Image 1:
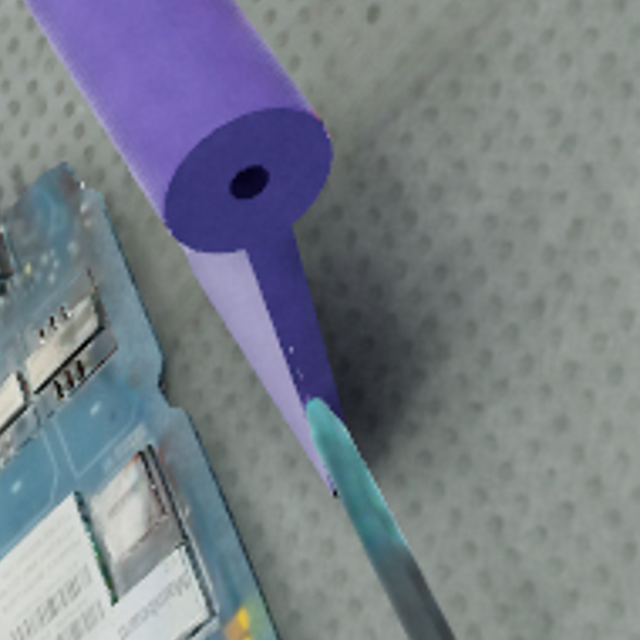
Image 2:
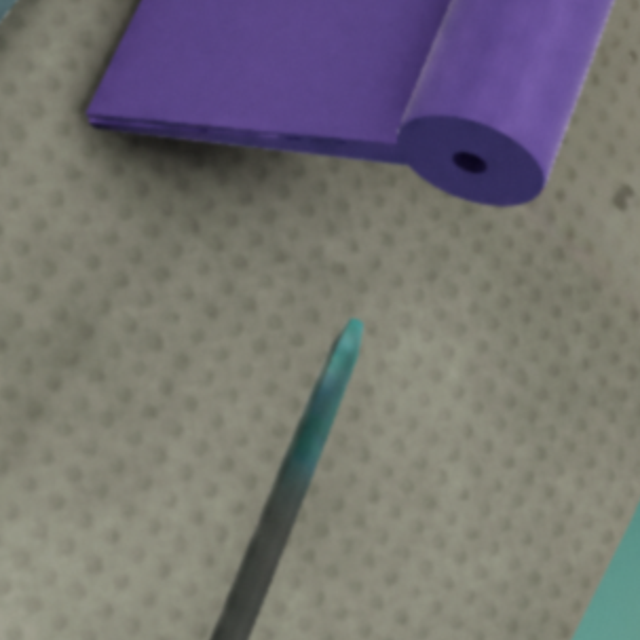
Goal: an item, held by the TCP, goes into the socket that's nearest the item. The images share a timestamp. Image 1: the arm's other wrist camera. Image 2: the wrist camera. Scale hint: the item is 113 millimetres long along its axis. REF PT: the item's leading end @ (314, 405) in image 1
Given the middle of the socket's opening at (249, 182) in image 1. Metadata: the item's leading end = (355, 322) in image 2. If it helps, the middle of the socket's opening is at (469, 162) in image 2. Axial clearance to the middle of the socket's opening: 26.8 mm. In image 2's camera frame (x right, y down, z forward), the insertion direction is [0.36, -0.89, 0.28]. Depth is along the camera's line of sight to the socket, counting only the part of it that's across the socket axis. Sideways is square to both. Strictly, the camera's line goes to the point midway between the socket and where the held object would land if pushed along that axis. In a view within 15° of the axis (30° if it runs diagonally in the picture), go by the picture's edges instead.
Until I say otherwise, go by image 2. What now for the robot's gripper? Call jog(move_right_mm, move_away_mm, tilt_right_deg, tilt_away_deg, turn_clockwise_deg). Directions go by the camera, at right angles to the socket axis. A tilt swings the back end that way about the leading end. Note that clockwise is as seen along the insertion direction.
jog(5.5, 4.3, 0, 6, 0)
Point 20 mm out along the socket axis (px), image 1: (336, 311)
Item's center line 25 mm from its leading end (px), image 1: (411, 597)
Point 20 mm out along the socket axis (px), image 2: (414, 302)
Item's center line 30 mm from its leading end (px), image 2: (262, 556)
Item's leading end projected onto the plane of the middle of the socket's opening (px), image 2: (433, 129)
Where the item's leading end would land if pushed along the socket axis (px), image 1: (199, 227)

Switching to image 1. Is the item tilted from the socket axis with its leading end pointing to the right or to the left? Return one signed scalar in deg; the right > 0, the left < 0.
4
